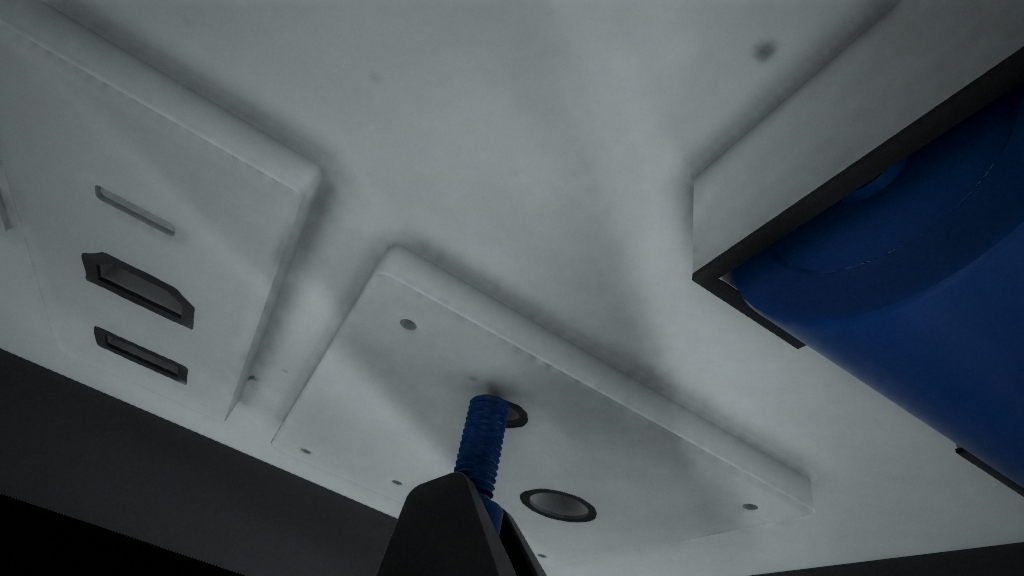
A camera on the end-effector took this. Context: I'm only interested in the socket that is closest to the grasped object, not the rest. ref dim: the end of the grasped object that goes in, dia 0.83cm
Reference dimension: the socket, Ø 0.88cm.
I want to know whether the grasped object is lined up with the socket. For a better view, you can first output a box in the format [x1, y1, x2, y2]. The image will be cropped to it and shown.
[340, 300, 560, 520]
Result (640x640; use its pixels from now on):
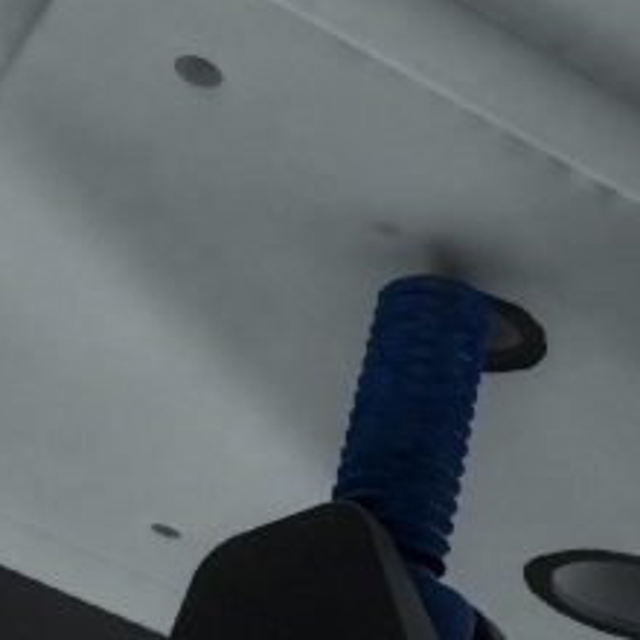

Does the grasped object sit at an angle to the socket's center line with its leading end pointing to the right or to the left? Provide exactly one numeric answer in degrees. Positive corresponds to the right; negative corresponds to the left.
-4

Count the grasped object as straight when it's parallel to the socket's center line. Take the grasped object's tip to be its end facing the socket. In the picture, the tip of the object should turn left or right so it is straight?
right

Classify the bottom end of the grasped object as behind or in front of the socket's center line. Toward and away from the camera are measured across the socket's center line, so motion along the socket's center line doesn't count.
in front

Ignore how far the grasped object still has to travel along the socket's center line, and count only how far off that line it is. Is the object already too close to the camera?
Yes

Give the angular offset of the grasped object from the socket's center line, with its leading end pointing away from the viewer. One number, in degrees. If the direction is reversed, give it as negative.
-1
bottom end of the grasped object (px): (436, 301)
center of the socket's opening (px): (466, 330)
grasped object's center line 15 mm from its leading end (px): (390, 507)
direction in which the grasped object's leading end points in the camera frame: [0.17, -0.75, 0.64]
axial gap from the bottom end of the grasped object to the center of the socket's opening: 3.4 mm
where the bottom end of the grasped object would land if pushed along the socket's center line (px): (448, 260)
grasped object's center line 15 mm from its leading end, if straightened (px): (376, 502)
